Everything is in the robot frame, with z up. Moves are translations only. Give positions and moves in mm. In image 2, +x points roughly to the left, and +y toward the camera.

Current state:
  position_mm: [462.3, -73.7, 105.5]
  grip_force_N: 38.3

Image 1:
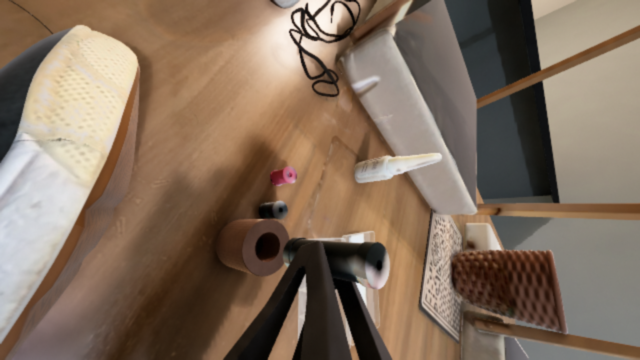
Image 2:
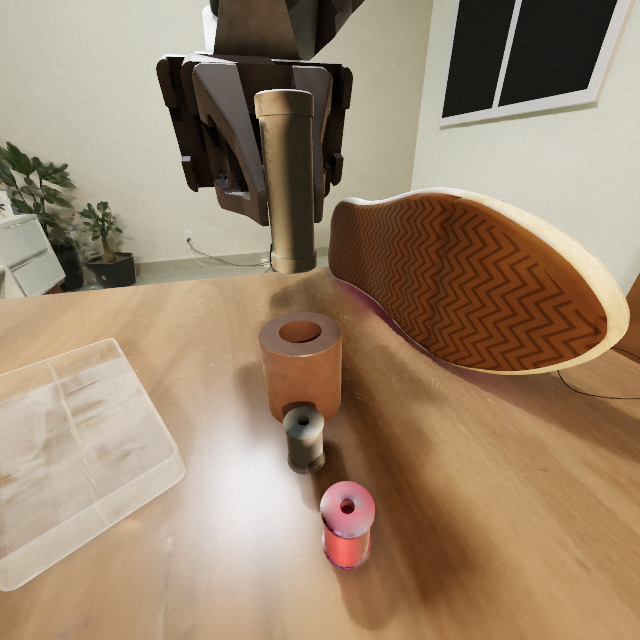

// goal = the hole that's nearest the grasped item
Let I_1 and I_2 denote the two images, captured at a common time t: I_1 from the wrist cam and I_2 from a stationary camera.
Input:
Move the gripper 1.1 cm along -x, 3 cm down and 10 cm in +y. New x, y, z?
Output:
[451.3, 26.3, 75.5]
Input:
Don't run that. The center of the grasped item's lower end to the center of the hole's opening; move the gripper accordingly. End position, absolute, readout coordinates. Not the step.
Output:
[461.6, -72.2, 71.9]
